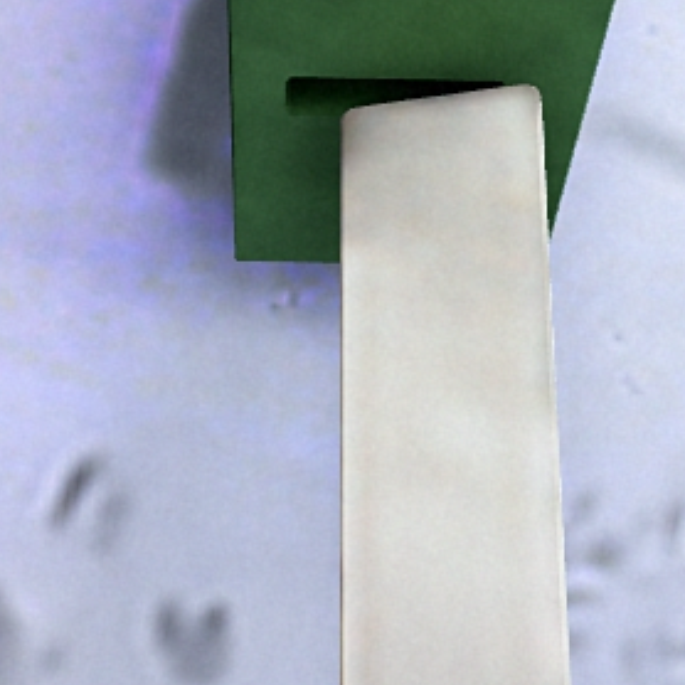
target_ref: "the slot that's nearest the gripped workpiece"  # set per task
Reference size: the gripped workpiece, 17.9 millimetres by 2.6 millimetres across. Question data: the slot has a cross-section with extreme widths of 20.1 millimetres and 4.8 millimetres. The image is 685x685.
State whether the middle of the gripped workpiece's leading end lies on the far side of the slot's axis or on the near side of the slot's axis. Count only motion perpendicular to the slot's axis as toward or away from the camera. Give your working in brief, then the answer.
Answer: Leading end at [439, 102], slot at [394, 98]
Gap along the axis ≈ 2.7 mm
Pushed straight in, it lands at [439, 79]
Its miss has a component of 16.3 px to the near side
Scale that way ≈ 7.99 px/mm
Offset = 16.3 / 7.99 = 2.0 mm
Answer: near side

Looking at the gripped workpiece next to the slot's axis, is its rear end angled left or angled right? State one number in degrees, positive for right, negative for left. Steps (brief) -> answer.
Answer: Leading end at [439, 102]
50 mm back along its center line: [453, 630]
If it were straight, that would be at [459, 607]
The difference has a component of 5.6 px left
At about 12.94 px/mm, that's 5.6 / 12.94 = 0.4 mm
Its rear end leans asin(0.4 / 50) = 0° that way
Answer: 0

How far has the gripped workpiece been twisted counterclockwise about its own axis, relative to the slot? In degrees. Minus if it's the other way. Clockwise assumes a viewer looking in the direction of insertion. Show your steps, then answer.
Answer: Across its leading end, its midline runs from [342, 115] to [540, 88]
Matched to the slot, that would run from [340, 100] to [539, 104]
So it's rolled about 14° counterclockwise
Answer: 14

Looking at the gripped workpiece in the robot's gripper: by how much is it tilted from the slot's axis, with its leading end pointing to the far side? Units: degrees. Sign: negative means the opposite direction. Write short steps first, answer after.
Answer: If it were straight, the gripped workpiece would be seen about 47° from end-on
It's seen about 52° from end-on
Its rear end leans 52 - 47 = 5° to the far side, so its leading end points to the near side
Answer: -5

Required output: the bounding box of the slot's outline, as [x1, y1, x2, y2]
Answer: [284, 76, 507, 119]

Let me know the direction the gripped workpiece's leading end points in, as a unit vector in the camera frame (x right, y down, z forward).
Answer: [0.01, -0.95, 0.32]

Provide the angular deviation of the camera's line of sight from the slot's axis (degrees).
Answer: 47 degrees

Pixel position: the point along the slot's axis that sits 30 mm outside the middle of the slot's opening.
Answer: [400, 373]
